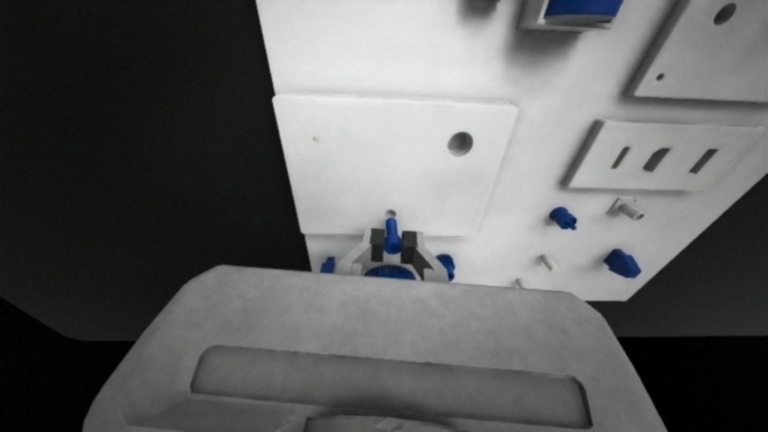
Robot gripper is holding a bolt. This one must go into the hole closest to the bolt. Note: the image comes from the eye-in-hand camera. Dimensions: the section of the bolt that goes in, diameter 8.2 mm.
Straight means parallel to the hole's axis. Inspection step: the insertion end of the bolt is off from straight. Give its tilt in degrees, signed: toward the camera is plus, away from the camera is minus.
4°
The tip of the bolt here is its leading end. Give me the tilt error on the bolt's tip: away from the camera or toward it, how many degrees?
Toward the camera, 4°
